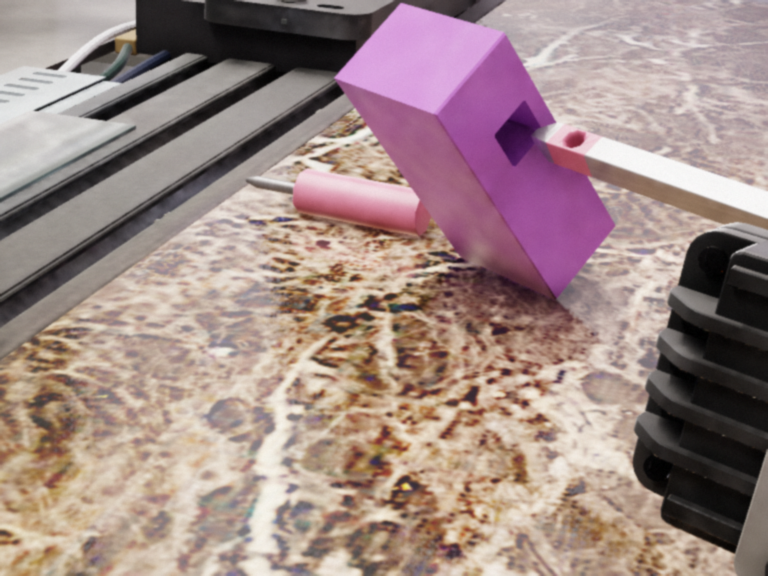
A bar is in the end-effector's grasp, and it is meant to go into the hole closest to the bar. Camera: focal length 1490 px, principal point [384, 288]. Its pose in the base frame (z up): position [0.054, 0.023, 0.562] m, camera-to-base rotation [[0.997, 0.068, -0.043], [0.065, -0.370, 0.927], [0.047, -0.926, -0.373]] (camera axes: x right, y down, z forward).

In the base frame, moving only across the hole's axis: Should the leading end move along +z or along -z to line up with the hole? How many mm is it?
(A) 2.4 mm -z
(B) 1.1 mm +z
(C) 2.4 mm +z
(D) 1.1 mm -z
B
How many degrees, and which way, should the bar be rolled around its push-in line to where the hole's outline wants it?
6.7° counterclockwise.
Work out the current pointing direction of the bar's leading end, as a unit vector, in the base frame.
[-0.69, 0.73, 0.00]
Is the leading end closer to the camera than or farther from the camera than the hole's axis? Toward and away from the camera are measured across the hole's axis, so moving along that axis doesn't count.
Farther
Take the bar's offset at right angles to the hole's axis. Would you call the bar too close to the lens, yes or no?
No
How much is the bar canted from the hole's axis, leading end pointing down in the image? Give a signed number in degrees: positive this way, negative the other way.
+0.2
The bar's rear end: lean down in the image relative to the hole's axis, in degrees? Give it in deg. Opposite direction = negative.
-0.2
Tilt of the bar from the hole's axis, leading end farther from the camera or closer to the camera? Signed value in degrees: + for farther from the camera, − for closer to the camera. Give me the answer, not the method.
-0.5
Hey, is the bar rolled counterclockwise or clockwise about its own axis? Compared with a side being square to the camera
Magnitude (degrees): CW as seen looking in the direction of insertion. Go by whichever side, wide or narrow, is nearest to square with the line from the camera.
Clockwise, 35.9 degrees
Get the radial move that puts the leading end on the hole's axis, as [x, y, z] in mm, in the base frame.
[-3.7, -3.5, 1.1]
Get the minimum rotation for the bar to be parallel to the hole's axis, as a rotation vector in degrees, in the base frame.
[0, 0, -1]
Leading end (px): [535, 135]
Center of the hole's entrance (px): [519, 133]
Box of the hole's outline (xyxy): [493, 99, 544, 168]
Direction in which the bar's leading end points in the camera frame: [-0.64, -0.32, 0.70]
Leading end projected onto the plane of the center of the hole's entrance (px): [534, 135]
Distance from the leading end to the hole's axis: 5.2 mm
